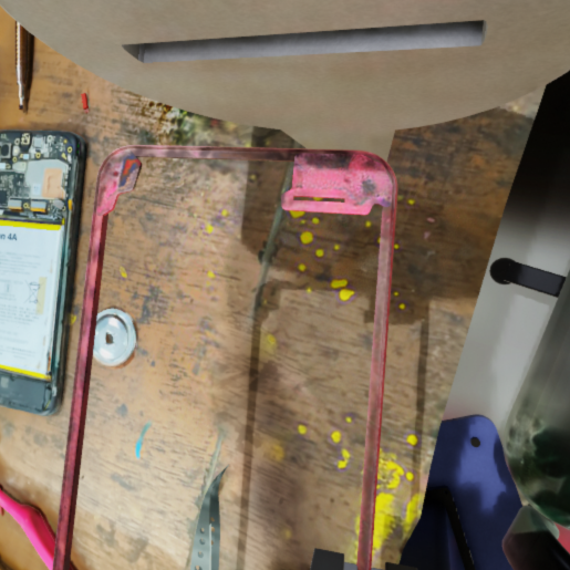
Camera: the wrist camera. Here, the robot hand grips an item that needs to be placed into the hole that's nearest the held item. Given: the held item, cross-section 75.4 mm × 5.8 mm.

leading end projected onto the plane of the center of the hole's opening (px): (251, 72)
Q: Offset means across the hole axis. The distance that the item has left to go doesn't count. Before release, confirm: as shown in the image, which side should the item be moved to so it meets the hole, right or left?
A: Right
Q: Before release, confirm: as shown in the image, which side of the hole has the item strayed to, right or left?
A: Left
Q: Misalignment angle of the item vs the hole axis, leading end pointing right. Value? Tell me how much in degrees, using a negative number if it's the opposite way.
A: -1.1
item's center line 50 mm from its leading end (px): (223, 352)
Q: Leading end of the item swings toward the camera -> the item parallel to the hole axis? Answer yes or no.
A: yes
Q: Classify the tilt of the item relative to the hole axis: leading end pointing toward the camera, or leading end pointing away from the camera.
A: away
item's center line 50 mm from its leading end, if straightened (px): (220, 350)
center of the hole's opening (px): (284, 45)
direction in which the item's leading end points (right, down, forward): [0.09, -0.99, 0.06]
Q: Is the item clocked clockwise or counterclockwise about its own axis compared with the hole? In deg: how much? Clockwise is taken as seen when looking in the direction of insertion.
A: clockwise, 8.0 degrees
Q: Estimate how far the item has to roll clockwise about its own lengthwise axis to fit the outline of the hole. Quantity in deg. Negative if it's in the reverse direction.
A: -8.0
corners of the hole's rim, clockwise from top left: (118, 45), (489, 19), (483, 45), (141, 63)
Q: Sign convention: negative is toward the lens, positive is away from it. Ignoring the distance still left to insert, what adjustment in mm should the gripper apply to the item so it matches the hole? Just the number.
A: -15.7
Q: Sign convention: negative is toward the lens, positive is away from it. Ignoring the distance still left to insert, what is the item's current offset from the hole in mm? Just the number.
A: 15.7
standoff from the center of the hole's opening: 19.2 mm
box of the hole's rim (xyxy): [118, 19, 489, 63]
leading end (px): (242, 149)
